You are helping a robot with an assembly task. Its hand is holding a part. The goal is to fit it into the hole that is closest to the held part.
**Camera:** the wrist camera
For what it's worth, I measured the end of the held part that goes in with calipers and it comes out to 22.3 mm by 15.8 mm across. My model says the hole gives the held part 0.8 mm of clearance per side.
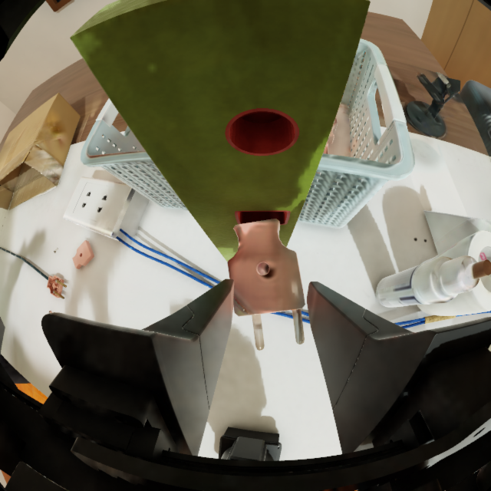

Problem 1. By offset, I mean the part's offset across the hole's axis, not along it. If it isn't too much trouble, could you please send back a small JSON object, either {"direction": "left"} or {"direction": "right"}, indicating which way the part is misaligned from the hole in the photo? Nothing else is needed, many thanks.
{"direction": "left"}
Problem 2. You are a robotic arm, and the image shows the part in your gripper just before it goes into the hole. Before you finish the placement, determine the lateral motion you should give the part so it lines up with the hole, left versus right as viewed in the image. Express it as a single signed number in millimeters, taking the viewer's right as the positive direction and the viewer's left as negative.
+3 mm
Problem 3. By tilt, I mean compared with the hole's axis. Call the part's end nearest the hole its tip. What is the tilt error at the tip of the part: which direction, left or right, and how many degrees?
Left, 7°
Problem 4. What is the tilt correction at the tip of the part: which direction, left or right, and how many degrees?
Right, 7°
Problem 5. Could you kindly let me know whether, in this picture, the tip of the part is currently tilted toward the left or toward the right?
The tip is tilted toward the left.
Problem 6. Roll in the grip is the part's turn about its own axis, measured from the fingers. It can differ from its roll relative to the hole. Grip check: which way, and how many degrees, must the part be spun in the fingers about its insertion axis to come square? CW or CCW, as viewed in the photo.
CW 8°
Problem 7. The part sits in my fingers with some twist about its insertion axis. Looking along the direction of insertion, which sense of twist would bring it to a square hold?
Clockwise
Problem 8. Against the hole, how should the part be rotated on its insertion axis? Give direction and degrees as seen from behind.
Clockwise 6°
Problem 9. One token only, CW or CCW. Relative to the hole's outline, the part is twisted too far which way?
CCW
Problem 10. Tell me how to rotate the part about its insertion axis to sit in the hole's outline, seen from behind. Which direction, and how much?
Clockwise, 6 degrees
